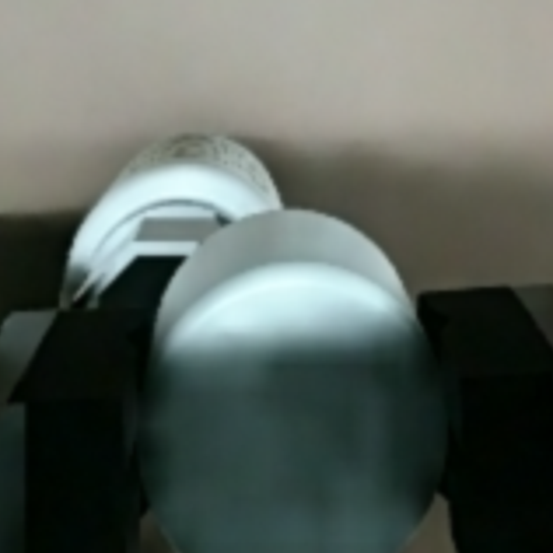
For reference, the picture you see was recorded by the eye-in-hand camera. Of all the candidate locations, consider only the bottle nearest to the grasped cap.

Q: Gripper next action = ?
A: Swing the grasped cap's rear end 9° toward the camera, pivoting on its leading end. Shift the grasped cap 13.4 mm left and 1.6 mm away from the camera. Then guide it straight on.
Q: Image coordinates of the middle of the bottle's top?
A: (167, 349)
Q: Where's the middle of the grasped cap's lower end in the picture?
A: (284, 343)
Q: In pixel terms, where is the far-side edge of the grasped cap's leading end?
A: (280, 485)
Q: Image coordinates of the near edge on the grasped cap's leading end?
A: (288, 207)
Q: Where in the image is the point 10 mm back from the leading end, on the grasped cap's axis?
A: (291, 405)
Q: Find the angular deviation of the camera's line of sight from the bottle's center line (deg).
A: 22°
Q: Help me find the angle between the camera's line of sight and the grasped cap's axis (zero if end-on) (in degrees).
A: 30°
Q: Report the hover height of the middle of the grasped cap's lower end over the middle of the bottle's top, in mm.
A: 2.9 mm
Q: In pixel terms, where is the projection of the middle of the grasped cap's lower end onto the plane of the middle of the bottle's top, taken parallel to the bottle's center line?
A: (283, 333)
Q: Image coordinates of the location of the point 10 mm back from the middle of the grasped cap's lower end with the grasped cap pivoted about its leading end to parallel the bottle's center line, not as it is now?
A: (291, 388)
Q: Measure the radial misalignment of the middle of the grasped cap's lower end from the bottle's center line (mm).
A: 13.5 mm
